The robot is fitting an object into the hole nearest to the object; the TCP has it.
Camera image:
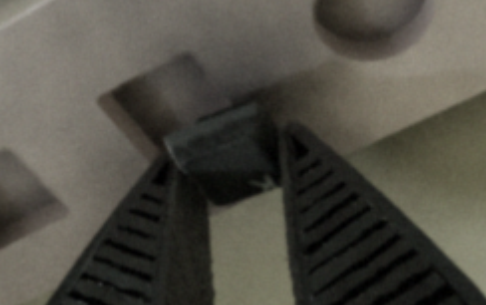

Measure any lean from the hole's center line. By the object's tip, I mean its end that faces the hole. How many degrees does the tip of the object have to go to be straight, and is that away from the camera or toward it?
8°, away from the camera
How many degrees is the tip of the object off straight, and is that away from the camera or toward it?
8°, toward the camera
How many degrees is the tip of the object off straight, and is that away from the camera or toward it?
8°, toward the camera
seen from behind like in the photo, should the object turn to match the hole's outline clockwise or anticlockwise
anticlockwise
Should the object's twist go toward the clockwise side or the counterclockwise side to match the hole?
counterclockwise
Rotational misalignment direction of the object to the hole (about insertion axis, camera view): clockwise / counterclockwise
clockwise
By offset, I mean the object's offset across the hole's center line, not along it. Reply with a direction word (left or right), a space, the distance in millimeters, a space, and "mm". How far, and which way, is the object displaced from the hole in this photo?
right 10.8 mm
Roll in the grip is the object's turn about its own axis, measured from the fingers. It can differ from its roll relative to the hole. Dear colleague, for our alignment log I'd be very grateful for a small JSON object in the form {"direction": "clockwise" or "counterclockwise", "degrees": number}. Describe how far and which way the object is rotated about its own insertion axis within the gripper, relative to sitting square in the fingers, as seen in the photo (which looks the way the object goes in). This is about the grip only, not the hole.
{"direction": "counterclockwise", "degrees": 9}
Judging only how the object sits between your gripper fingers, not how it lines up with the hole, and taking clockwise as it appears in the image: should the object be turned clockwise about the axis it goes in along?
Yes
